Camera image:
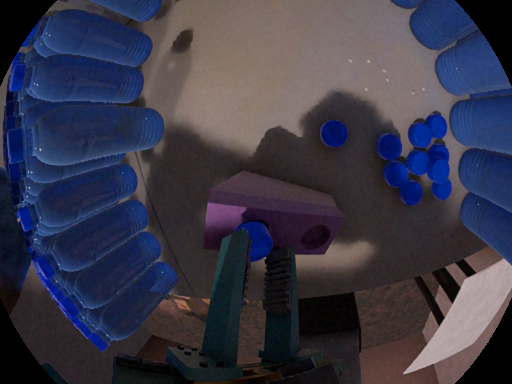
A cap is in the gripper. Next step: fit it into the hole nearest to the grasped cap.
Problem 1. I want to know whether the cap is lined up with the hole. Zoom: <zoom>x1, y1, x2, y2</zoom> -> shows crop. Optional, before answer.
<zoom>200, 180, 300, 280</zoom>
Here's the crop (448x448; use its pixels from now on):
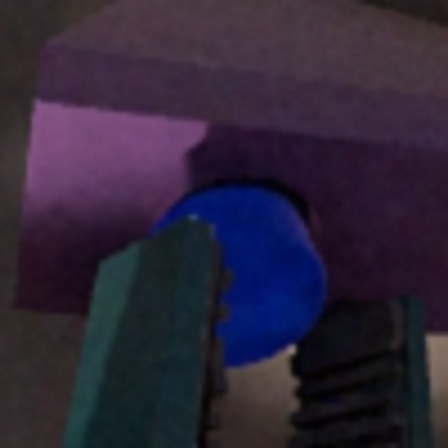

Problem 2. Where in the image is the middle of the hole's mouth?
(237, 244)

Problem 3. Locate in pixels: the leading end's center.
(223, 256)

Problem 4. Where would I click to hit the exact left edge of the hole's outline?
(153, 258)

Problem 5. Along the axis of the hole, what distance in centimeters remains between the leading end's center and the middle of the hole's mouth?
0.62 cm

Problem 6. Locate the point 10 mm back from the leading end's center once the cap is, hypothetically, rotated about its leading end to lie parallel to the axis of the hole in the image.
(230, 298)

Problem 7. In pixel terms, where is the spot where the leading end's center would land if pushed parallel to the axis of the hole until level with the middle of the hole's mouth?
(219, 232)

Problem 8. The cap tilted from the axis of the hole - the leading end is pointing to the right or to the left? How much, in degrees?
8 deg left

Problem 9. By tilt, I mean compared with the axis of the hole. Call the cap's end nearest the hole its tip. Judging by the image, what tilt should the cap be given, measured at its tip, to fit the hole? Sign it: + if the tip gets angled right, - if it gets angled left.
8°

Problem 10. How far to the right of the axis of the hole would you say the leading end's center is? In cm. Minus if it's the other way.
-0.27

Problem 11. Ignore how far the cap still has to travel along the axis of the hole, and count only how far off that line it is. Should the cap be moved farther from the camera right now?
Yes

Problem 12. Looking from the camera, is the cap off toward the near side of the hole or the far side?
Near side

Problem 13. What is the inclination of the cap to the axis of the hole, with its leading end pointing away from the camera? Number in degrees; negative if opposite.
1
